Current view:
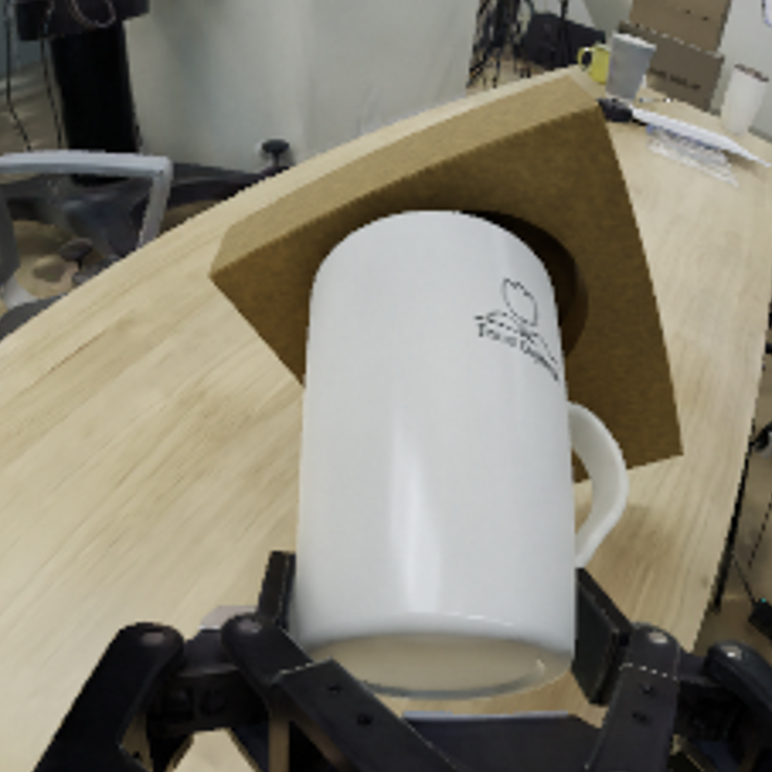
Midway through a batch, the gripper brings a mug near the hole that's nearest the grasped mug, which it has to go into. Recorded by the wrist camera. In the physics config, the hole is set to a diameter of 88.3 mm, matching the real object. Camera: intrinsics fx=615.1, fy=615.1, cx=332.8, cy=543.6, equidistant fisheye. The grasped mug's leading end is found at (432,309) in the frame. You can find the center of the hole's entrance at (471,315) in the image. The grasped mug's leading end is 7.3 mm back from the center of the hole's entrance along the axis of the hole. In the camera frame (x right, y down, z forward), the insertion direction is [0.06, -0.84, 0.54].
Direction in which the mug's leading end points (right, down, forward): [0.08, -0.89, 0.45]
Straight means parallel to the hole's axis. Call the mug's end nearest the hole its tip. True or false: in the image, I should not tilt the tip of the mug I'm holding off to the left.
False
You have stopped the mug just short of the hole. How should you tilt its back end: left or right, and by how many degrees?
Right, 2°
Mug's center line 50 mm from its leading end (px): (436,418)
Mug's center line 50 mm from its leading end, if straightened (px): (441,407)
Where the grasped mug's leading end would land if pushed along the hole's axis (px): (431,297)
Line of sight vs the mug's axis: 41°
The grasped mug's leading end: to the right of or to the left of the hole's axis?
Left
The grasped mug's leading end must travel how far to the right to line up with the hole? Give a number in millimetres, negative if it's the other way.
13
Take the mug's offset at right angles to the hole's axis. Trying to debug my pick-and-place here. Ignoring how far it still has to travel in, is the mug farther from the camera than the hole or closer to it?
Closer
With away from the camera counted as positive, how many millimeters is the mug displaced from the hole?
-10 mm
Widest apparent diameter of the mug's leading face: 241 px
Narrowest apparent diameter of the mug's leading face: 177 px
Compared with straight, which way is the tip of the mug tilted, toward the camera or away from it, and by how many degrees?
Toward the camera, 6°
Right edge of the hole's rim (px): (588,306)
